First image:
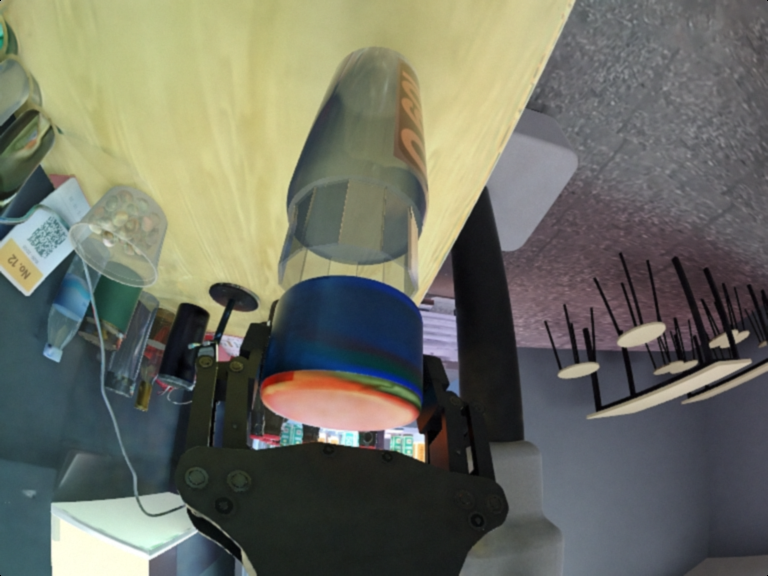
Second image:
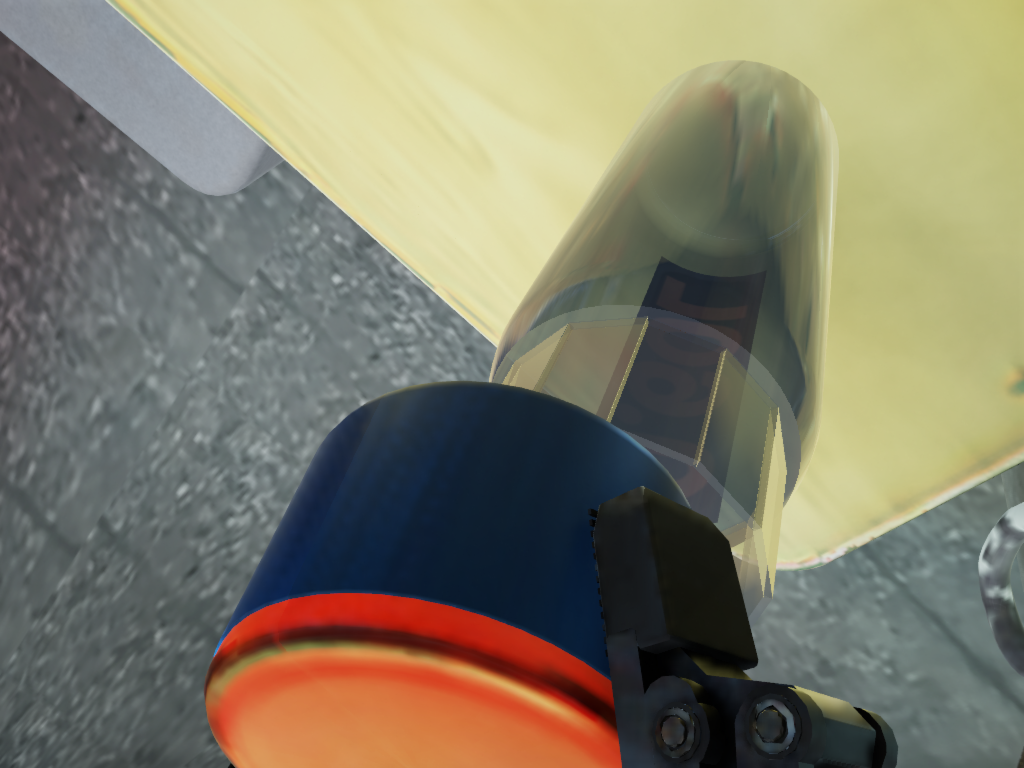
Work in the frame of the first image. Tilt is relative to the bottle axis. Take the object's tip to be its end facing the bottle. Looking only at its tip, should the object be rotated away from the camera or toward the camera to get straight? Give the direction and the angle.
Toward the camera, 7°

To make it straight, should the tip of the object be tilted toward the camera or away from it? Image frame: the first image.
The tip should be tilted 7° toward the camera.

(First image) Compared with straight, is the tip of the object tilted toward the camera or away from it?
The tip is tilted 7° away from the camera.

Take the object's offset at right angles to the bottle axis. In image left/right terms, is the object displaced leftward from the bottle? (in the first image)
No

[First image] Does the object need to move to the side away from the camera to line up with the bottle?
No
